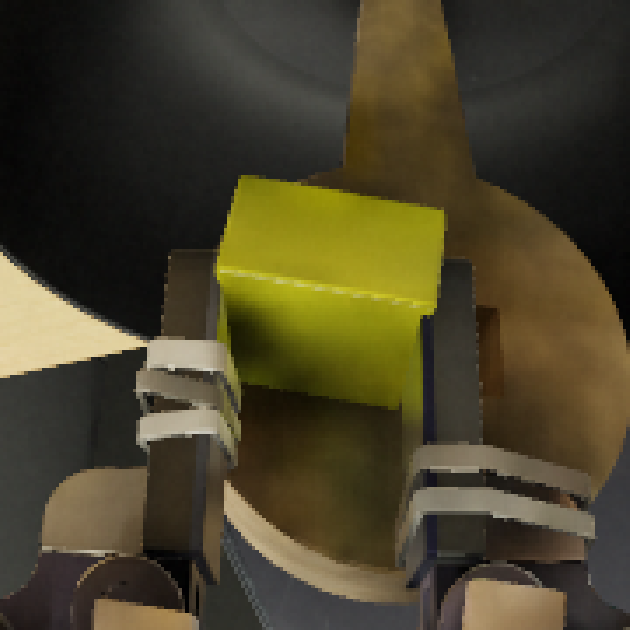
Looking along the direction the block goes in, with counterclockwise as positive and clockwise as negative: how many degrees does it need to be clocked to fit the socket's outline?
8°
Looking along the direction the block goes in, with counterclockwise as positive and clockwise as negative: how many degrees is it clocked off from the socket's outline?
-8°
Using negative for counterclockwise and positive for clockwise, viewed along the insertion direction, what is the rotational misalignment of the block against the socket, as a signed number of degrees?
+8°
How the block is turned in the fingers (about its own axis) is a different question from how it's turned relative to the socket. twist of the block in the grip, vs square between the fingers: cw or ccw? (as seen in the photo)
cw
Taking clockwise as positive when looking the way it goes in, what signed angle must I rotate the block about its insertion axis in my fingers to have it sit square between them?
-8°
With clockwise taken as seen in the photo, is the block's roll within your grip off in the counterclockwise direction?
No
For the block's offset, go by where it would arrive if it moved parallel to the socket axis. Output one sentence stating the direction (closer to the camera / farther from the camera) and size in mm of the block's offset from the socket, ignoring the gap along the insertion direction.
The block is 6.5 mm closer to the camera.
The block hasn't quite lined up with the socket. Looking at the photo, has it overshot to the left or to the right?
It has overshot to the left.
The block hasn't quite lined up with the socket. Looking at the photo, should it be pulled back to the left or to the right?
It should be pulled back to the right.
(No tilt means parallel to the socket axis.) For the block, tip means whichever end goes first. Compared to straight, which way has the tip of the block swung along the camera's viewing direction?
Toward the camera
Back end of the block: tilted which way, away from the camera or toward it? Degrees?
Away from the camera, 2°
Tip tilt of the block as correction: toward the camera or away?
As correction, the tip should be tilted 2° away from the camera.
